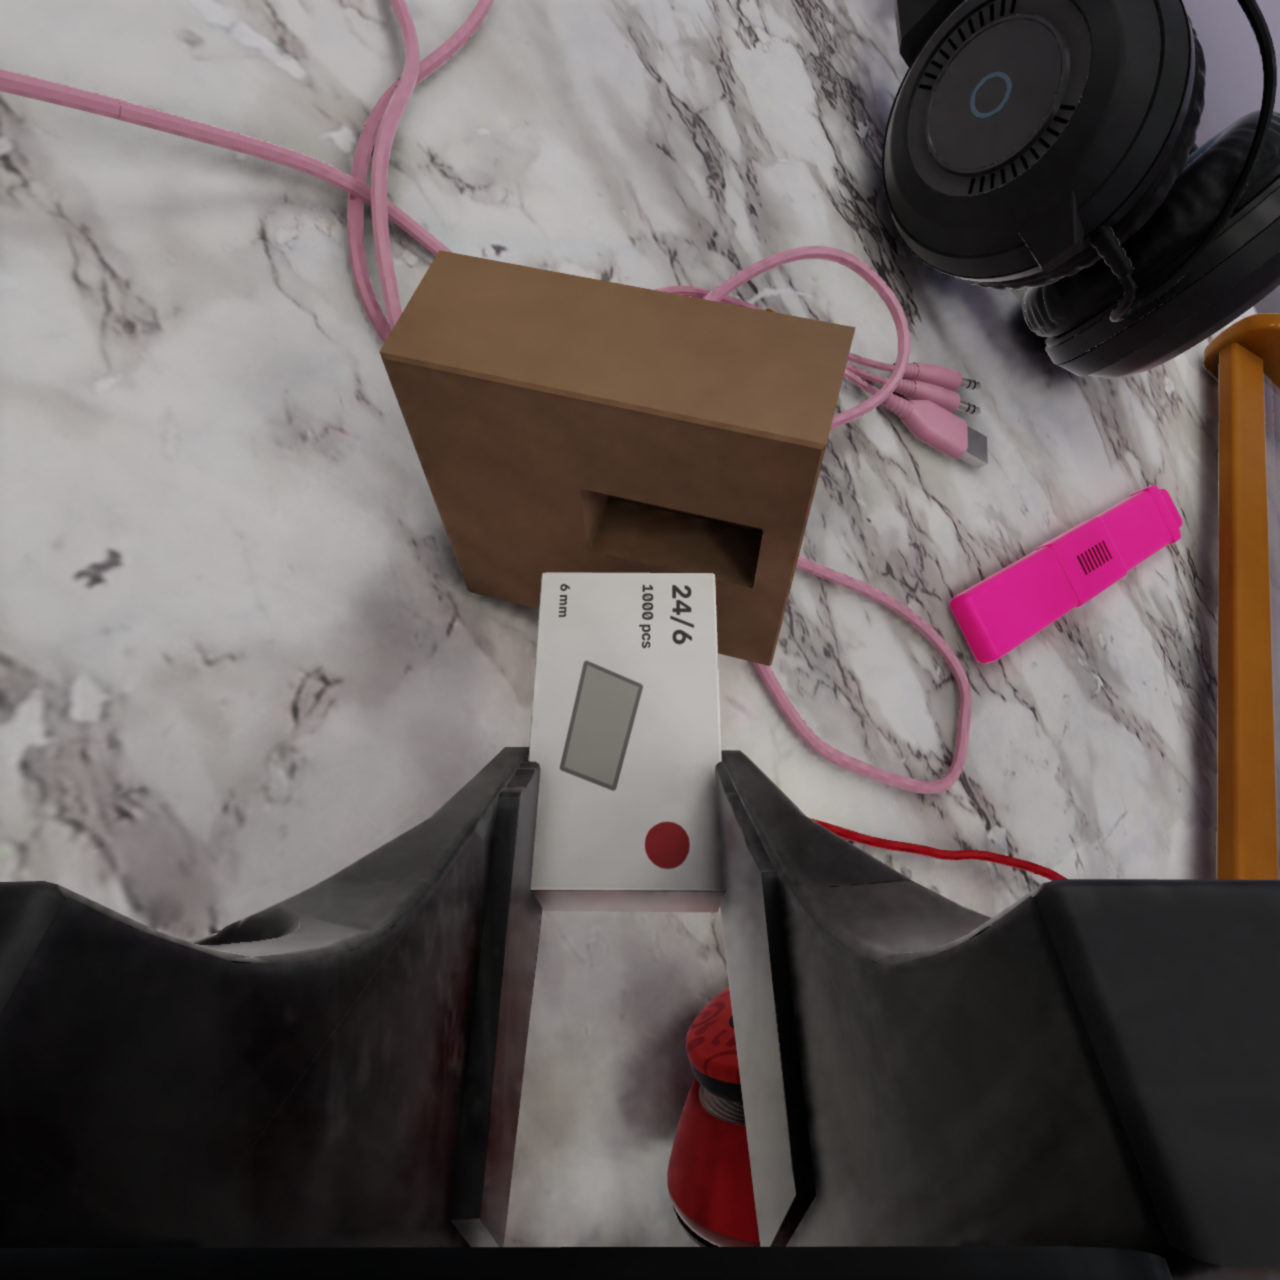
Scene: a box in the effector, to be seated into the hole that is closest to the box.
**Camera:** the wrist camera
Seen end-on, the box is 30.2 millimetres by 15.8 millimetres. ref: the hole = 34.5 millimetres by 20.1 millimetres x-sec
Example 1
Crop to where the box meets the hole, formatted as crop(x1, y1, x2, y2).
crop(60, 250, 840, 1030)
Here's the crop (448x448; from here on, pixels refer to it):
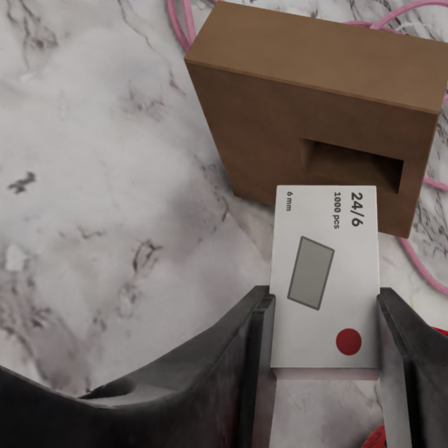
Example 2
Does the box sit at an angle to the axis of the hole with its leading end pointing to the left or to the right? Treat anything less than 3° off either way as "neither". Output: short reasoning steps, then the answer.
Leading end at (326, 198)
50 mm back along its center line: (324, 356)
If it were straight, that would be at (274, 349)
The difference has a component of 49.3 px to the right
At about 3.68 px/mm, that's 49.3 / 3.68 = 13.4 mm
Its tail end leans asin(13.4 / 50) = 16° that way, so its leading end points to the left
Answer: left
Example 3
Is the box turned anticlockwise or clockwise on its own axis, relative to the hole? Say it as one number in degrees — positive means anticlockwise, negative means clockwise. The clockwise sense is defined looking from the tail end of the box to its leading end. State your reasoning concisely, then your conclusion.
Across its leading end, its midline runs from (279, 197) to (374, 198)
Matched to the hole, that would run from (279, 198) to (374, 198)
So it's rolled about 1° clockwise
Answer: -1
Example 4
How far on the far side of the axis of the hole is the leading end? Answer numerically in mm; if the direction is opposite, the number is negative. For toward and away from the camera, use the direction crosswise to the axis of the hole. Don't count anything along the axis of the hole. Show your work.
Leading end at (326, 198), hole at (350, 166)
Gap along the axis ≈ 15.1 mm
Pushed straight in, it lands at (340, 160)
Its miss has a component of 2.8 px nearer to the camera
Scale that way ≈ 1.68 px/mm
Offset = 2.8 / 1.68 = 1.7 mm
Answer: -1.7
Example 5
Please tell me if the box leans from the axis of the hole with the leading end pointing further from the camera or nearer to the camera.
further
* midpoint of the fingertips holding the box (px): (323, 280)
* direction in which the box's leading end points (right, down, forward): [0.01, -0.88, 0.47]
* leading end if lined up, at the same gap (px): (337, 204)
